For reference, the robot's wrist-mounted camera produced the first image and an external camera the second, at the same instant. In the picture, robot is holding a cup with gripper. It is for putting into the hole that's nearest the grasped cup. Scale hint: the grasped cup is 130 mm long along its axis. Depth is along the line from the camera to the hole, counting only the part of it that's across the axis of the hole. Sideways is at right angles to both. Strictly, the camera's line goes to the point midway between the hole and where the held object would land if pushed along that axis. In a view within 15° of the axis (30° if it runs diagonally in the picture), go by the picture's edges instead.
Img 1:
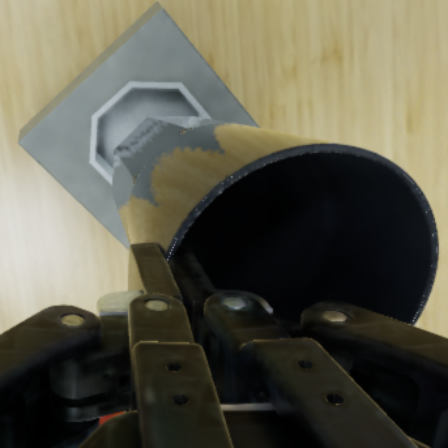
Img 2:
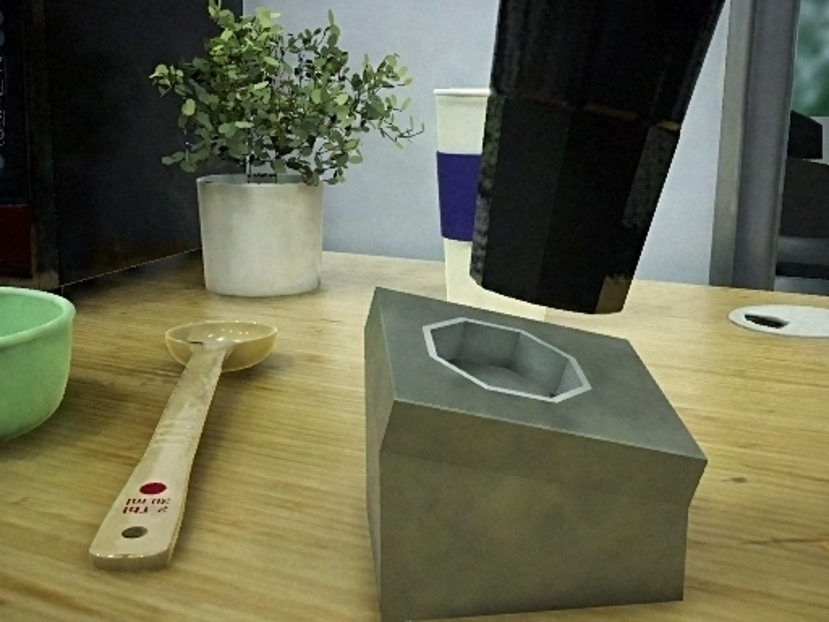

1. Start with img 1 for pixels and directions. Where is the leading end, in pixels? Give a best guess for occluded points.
(164, 170)
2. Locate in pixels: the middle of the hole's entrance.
(149, 141)
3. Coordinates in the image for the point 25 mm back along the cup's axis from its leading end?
(181, 184)
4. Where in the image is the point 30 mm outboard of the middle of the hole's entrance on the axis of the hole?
(157, 165)
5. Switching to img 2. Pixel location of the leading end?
(543, 295)
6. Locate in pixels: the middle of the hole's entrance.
(505, 357)
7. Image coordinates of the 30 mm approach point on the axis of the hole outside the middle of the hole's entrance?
(530, 280)
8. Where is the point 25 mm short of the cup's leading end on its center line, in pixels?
(559, 225)
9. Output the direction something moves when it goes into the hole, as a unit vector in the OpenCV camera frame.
[-0.26, 0.90, 0.36]
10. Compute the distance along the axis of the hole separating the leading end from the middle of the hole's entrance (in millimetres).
25.5
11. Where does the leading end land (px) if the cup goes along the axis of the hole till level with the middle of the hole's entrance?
(522, 360)
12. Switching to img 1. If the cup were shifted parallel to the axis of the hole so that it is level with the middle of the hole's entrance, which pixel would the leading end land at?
(157, 149)
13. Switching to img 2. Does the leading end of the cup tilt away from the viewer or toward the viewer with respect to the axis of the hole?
Toward
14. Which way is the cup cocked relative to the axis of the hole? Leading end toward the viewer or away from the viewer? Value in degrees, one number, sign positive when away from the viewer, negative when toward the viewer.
-10
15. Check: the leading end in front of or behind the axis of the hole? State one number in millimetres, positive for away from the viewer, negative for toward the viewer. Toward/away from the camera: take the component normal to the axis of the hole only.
+2.0
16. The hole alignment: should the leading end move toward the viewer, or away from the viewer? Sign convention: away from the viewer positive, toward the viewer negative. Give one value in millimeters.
-2.0
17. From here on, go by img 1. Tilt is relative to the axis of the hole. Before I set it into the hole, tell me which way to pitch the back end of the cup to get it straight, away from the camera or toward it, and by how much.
Away from the camera by 6°
